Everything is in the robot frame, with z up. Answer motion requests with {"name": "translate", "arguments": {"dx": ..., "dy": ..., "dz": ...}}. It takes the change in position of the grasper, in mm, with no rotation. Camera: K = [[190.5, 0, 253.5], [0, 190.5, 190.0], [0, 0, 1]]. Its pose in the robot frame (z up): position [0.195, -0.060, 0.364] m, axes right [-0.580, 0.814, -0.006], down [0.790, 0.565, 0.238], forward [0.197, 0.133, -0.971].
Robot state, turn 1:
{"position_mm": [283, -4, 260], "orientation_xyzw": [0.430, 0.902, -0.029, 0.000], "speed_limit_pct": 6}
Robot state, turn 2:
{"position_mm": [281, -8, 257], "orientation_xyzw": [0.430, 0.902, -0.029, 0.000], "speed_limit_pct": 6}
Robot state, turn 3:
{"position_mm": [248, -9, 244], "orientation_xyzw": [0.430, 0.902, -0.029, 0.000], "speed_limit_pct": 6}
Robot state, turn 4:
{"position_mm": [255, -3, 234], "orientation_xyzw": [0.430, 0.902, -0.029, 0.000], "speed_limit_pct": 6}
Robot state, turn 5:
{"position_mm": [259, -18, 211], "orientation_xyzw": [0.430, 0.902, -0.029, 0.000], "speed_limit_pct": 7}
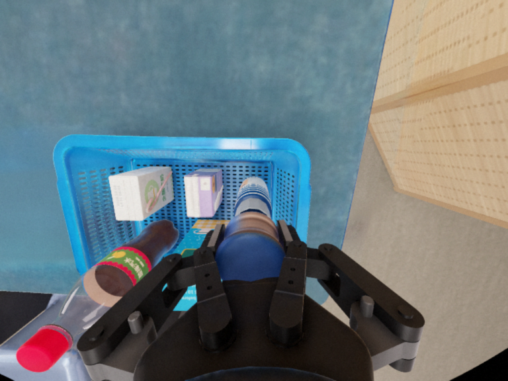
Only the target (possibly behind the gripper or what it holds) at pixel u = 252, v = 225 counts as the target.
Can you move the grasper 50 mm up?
{"name": "translate", "arguments": {"dx": 0, "dy": 0, "dz": 50}}
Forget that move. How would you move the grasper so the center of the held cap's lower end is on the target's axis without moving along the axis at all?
{"name": "translate", "arguments": {"dx": 4, "dy": 3, "dz": 0}}
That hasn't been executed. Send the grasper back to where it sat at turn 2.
{"name": "translate", "arguments": {"dx": 22, "dy": 10, "dz": 46}}
